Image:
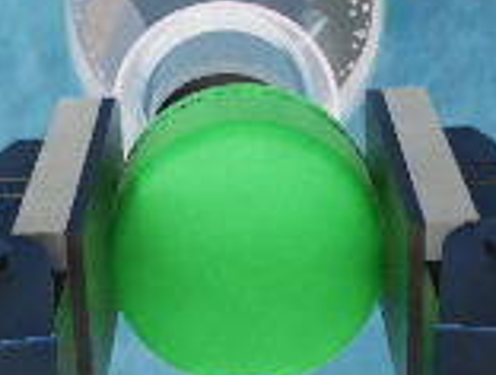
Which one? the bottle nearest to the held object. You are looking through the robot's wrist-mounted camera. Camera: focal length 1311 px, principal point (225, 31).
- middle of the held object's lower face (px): (244, 210)
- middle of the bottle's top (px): (225, 151)
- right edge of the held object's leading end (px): (375, 206)
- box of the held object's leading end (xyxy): [115, 83, 375, 332]
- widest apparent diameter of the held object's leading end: 261 px
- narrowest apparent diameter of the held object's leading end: 248 px
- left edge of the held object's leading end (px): (114, 214)
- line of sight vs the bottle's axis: 19.4°
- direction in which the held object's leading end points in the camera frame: [0.00, -0.19, 0.98]
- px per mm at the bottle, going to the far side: 7.1
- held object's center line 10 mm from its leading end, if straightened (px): (246, 244)
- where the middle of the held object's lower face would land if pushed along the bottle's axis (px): (241, 149)
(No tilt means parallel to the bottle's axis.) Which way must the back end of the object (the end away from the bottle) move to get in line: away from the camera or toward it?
Away from the camera
